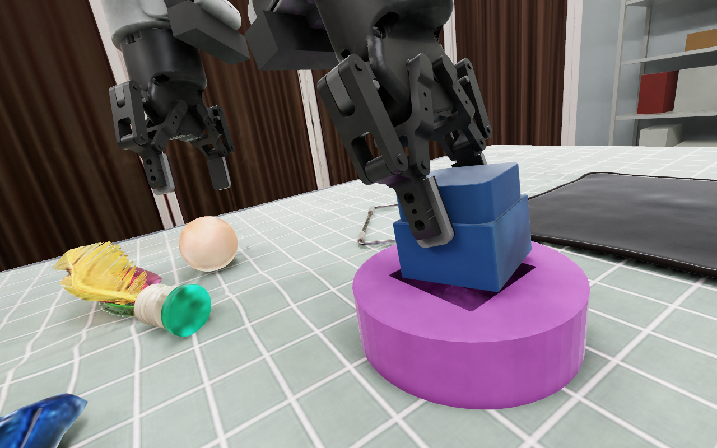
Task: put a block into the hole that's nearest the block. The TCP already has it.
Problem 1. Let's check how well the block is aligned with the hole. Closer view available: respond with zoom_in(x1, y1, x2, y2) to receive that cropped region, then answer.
zoom_in(340, 170, 600, 430)
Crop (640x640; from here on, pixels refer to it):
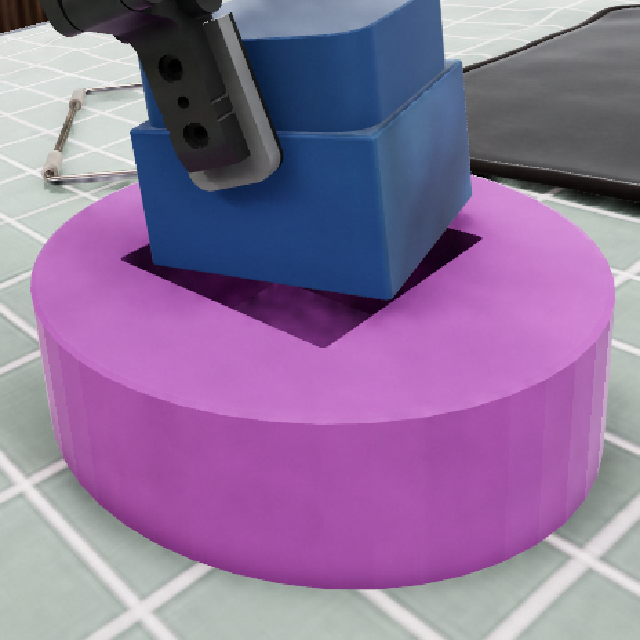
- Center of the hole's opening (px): (294, 248)
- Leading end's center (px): (313, 229)
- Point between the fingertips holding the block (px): (303, 127)
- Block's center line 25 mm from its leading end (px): (302, 141)
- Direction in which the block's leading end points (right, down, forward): [0.20, 0.95, 0.25]
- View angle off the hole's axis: 63°
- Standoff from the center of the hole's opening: 3.3 mm
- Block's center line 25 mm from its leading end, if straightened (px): (309, 142)
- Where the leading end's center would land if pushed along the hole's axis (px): (313, 240)

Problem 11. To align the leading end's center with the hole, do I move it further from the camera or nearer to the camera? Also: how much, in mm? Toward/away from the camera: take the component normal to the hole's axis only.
4.6 mm nearer

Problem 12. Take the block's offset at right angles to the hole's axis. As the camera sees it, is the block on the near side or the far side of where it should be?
the far side

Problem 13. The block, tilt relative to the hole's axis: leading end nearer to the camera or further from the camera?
Nearer

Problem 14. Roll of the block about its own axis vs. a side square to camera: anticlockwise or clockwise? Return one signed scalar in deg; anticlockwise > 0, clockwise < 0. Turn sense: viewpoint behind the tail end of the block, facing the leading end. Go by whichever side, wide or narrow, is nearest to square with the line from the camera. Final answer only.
-26

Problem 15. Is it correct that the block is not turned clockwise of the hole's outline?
Yes

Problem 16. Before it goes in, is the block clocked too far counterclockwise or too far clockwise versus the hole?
counterclockwise

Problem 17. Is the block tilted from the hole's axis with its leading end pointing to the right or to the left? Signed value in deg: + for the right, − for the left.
+4

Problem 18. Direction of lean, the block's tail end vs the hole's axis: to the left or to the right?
Left
